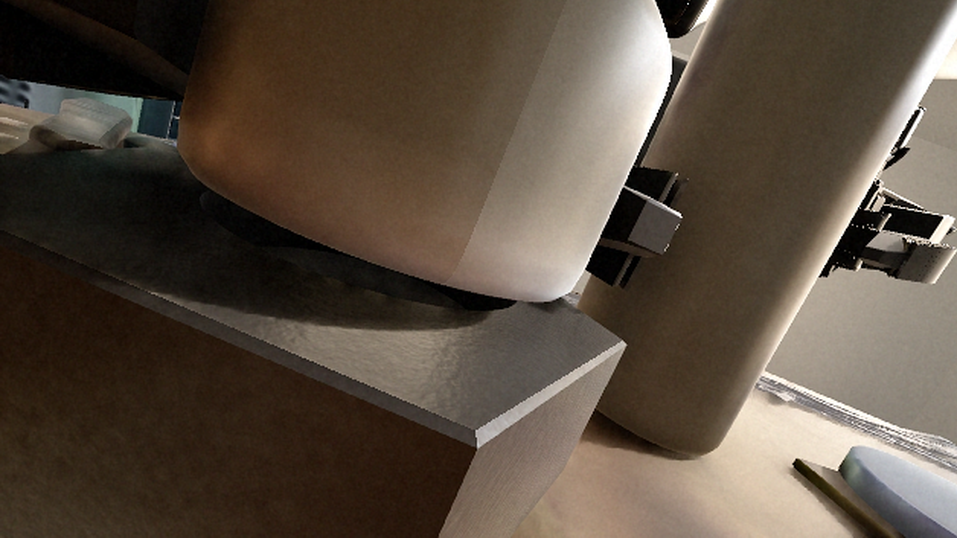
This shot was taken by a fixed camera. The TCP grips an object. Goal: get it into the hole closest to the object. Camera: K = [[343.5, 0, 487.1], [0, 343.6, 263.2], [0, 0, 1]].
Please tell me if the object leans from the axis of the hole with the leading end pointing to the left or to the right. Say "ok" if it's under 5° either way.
ok
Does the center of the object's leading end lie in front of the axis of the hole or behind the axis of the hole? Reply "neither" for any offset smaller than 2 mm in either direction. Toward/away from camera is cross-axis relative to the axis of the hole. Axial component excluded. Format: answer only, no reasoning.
in front
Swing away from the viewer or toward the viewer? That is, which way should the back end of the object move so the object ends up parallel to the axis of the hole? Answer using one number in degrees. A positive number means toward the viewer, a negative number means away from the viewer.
1.3
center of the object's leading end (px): (401, 232)
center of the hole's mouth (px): (384, 241)
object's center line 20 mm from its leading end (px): (440, 122)
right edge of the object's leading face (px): (545, 283)
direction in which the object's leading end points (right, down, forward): [-0.37, 0.92, 0.15]
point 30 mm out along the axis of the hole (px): (431, 105)
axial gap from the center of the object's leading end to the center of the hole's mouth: 5.8 mm
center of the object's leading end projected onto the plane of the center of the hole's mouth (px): (390, 262)
